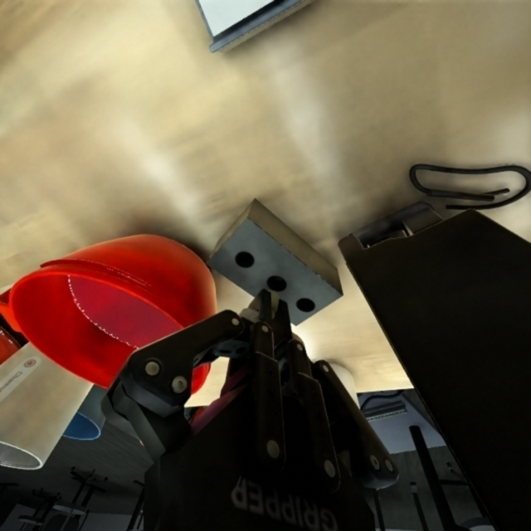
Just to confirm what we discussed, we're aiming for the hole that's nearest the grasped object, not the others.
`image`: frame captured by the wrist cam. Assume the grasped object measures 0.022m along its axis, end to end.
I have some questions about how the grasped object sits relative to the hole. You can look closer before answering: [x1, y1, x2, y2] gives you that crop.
[220, 240, 320, 340]
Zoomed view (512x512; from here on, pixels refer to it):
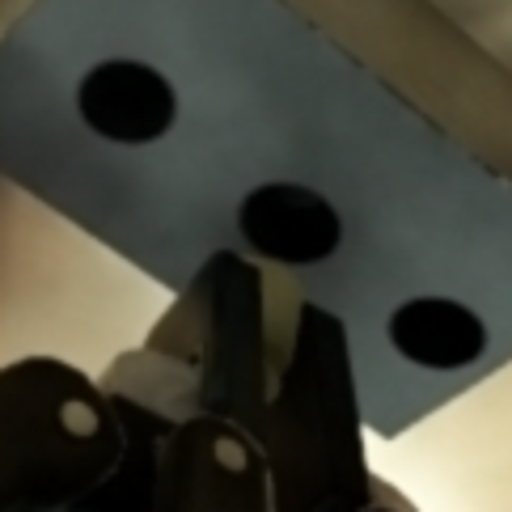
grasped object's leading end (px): [261, 282]
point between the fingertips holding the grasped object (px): [243, 324]
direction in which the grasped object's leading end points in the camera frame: [0.19, -0.67, 0.72]
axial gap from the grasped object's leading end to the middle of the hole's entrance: 6.2 mm
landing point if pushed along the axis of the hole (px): [265, 255]
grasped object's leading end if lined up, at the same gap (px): [287, 252]
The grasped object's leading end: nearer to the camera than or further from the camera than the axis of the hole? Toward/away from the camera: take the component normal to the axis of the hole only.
further
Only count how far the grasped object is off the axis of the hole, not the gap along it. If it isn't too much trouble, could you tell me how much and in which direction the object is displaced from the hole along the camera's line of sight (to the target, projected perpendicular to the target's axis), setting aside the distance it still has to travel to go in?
6.5 mm away from the camera
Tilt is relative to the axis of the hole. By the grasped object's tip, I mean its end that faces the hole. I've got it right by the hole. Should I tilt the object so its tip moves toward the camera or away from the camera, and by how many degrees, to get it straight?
Tip away from the camera, 8°
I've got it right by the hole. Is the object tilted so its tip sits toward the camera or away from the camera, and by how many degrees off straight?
Tip toward the camera, 8°
